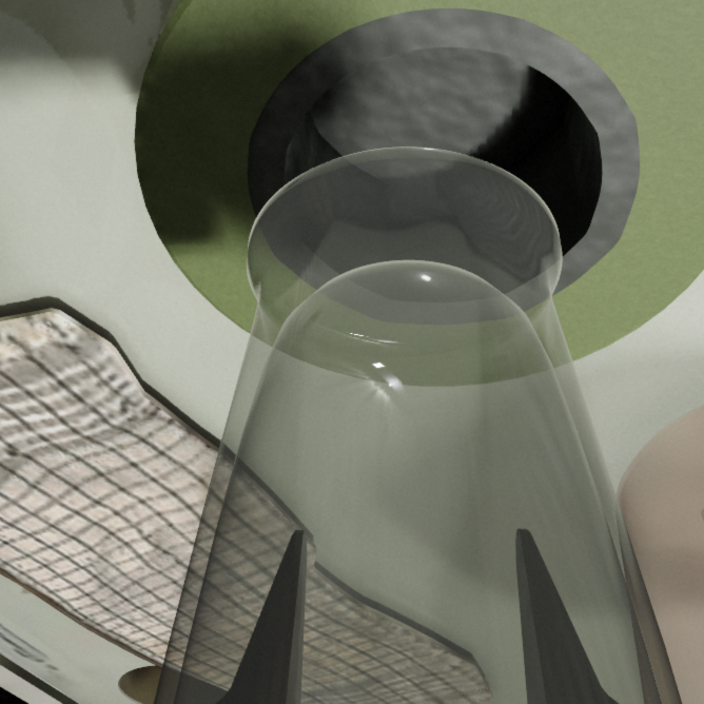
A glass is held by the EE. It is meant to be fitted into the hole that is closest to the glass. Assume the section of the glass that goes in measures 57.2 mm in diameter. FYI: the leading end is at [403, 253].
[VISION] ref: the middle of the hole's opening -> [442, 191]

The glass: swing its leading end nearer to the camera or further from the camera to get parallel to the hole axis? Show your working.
Leading end at [403, 253]
50 mm back along its center line: [409, 504]
If it were straight, that would be at [401, 480]
The difference has a component of 26.4 px further from the camera
At about 3.82 px/mm, that's 26.4 / 3.82 = 6.9 mm
Its tail end leans asin(6.9 / 50) = 8° that way, so its leading end points nearer to the camera
Answer: Further

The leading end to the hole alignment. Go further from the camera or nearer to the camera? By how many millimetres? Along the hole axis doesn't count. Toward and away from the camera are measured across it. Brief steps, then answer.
Leading end at [403, 253], hole at [442, 191]
Gap along the axis ≈ 11.4 mm
Pushed straight in, it lands at [404, 214]
Its miss has a component of 22.1 px further from the camera
Scale that way ≈ 4.11 px/mm
Offset = 22.1 / 4.11 = 5.4 mm
Answer: 5.4 mm nearer

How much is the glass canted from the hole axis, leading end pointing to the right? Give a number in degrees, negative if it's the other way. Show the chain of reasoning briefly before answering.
Leading end at [403, 253]
50 mm back along its center line: [409, 504]
If it were straight, that would be at [401, 480]
The difference has a component of 6.9 px to the right
At about 6.72 px/mm, that's 6.9 / 6.72 = 1.0 mm
Its tail end leans asin(1.0 / 50) = 1° that way, so its leading end points to the left
Answer: -1
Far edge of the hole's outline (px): [442, 305]
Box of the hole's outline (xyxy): [284, 47, 602, 302]
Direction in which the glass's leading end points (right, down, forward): [-0.01, -0.79, 0.61]
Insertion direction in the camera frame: [0.02, -0.70, 0.71]
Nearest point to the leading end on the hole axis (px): [444, 230]
